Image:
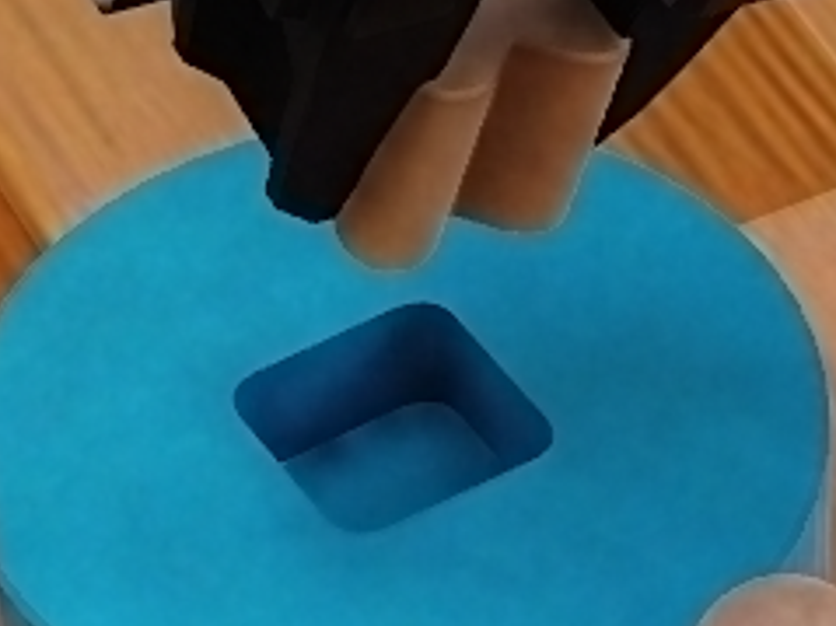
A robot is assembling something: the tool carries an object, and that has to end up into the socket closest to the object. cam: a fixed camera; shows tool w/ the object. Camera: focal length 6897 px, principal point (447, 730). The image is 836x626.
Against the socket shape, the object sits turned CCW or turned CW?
CCW

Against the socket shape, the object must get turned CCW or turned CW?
CW

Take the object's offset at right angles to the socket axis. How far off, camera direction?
2 mm too close to the camera.

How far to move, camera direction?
2 mm away from the camera.

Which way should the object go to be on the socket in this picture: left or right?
left

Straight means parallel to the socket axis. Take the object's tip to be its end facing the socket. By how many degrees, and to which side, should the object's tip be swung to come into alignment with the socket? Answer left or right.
17 degrees, right

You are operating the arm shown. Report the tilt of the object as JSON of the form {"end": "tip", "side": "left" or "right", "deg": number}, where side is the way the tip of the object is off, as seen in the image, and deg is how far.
{"end": "tip", "side": "left", "deg": 17}

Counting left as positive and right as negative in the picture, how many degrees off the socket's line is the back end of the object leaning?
-17°
